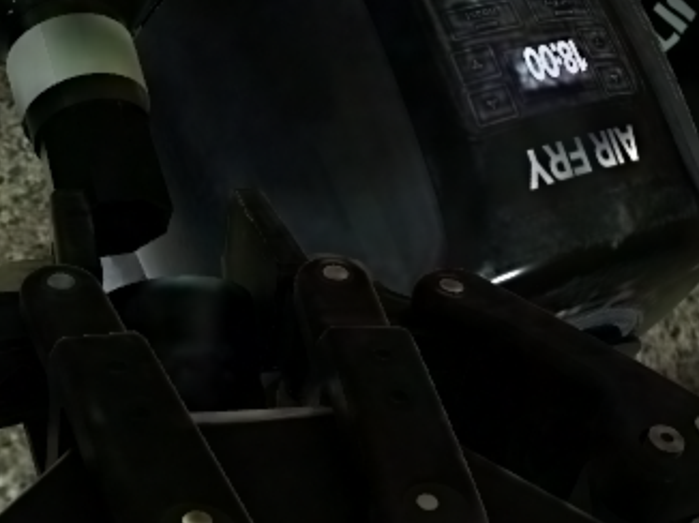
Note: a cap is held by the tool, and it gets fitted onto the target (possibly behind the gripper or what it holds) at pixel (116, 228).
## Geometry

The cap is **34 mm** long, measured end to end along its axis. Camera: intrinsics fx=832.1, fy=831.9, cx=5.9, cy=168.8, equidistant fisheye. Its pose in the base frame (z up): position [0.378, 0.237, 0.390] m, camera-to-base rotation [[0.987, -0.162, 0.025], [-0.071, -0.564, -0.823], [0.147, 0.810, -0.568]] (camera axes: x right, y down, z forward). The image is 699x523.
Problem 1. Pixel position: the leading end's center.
(170, 311)
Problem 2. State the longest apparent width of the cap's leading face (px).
167
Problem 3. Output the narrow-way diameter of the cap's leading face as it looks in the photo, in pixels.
65
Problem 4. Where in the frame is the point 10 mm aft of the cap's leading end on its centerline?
(174, 362)
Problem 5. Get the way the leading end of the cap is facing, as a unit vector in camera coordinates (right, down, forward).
[0.01, -0.84, 0.55]
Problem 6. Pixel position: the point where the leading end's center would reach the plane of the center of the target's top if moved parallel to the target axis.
(137, 191)
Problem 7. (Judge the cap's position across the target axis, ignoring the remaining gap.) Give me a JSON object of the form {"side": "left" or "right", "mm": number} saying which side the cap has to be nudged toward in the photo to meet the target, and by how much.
{"side": "left", "mm": 6.2}
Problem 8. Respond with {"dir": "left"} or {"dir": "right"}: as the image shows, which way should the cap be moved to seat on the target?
{"dir": "left"}
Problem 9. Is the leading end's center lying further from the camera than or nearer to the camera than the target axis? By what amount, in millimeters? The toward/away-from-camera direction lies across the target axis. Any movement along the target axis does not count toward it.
12.8 mm nearer
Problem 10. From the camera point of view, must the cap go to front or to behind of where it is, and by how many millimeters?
To behind, 12.8 mm
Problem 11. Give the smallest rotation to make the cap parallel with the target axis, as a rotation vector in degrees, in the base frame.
[-1, 9, 0]
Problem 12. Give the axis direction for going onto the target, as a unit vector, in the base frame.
[0.00, 0.00, -1.00]
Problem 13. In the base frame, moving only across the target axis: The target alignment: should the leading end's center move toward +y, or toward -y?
-y
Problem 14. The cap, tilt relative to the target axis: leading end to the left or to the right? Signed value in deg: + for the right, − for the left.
9
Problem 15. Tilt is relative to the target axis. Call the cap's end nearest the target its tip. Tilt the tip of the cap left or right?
Left
